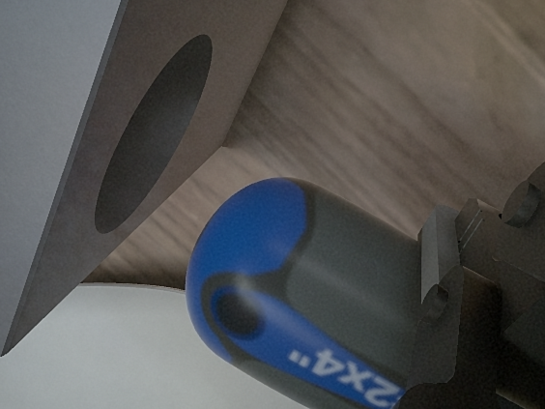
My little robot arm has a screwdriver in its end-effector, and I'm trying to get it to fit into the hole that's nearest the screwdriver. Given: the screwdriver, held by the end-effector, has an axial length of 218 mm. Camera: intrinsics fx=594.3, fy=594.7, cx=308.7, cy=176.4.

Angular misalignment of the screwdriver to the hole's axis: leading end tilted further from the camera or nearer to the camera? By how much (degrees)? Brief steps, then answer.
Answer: If it were straight, the screwdriver would be seen about 84° from end-on
It's seen about 79° from end-on
Its rear end leans 84 - 79 = 5° nearer to the camera, so its leading end points further from the camera
=> further, 5°

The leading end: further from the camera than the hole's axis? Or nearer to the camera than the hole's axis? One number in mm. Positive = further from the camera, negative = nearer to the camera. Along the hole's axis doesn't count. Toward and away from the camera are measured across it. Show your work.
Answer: Leading end at (204, 232), hole at (158, 135)
Gap along the axis ≈ 17.0 mm
Pushed straight in, it lands at (126, 190)
Its miss has a component of 0.2 px nearer to the camera
Scale that way ≈ 1.27 px/mm
Offset = 0.2 / 1.27 = 0.2 mm
=> -0.2

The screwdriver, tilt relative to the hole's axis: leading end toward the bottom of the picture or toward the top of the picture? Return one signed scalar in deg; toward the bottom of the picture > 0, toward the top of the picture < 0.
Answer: -1
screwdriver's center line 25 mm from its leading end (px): (317, 295)
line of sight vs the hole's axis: 76°
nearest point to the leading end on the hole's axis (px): (234, 176)
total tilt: 5°
